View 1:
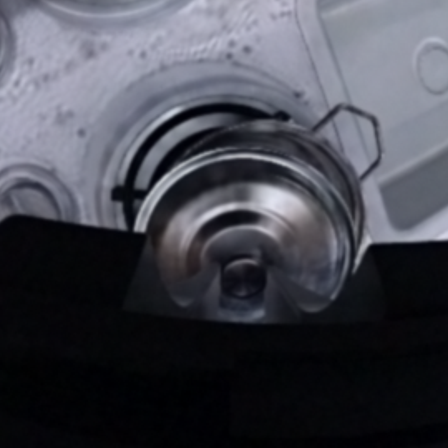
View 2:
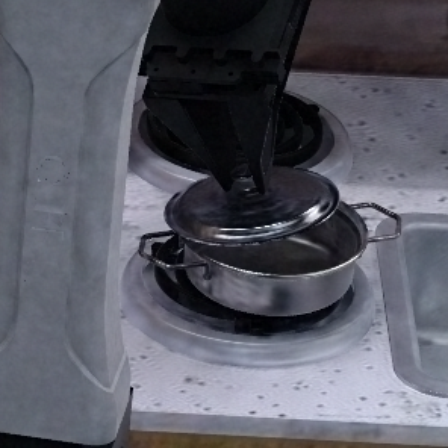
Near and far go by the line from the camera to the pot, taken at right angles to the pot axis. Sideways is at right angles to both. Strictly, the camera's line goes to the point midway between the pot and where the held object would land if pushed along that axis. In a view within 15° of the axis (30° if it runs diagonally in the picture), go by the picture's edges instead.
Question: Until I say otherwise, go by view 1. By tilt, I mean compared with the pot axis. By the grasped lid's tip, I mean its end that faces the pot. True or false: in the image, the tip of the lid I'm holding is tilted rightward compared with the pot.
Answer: True
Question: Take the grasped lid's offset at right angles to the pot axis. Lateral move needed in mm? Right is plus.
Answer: 11.6 mm
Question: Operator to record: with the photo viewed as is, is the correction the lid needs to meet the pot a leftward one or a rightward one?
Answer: Rightward
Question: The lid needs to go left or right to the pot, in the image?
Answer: Right
